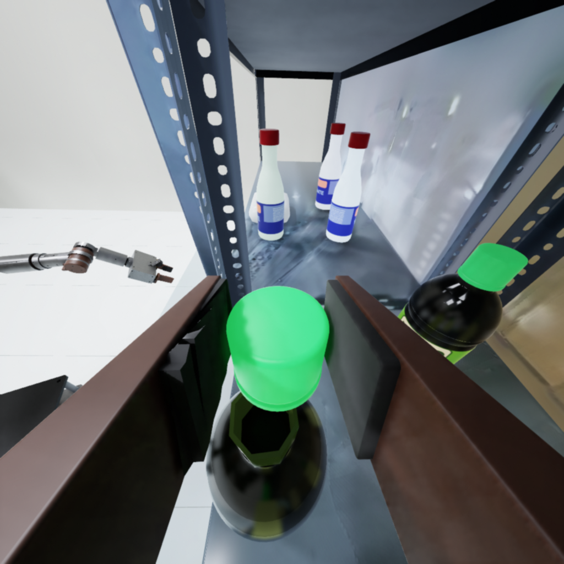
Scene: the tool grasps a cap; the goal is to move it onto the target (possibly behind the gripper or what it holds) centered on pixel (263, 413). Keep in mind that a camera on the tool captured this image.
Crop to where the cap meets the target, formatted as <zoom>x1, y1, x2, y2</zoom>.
<zoom>140, 270, 350, 480</zoom>
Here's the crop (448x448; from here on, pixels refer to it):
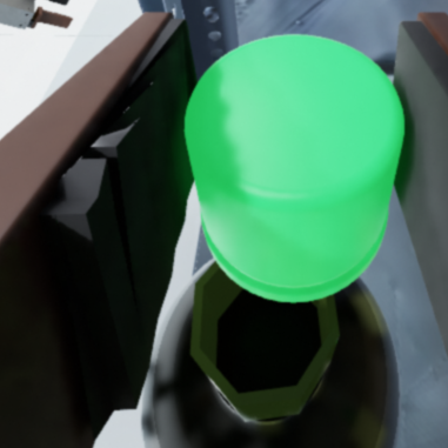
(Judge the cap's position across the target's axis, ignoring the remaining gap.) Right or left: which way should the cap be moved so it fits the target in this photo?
left
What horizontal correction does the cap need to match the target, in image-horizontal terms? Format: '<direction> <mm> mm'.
left 5.6 mm
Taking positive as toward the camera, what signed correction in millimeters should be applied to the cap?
+12.1 mm
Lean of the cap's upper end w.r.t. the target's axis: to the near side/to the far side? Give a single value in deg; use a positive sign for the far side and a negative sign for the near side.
3
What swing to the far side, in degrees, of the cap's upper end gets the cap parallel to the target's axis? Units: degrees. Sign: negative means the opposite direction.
-3
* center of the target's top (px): (264, 307)
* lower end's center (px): (294, 200)
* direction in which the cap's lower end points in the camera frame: [-0.01, 0.78, 0.63]
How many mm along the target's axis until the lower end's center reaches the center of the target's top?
Can't tell exactly when looking along the axis: probably 9 to 20 mm. A look from the side would help.
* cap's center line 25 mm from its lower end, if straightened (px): (296, 109)
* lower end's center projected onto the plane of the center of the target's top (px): (294, 228)
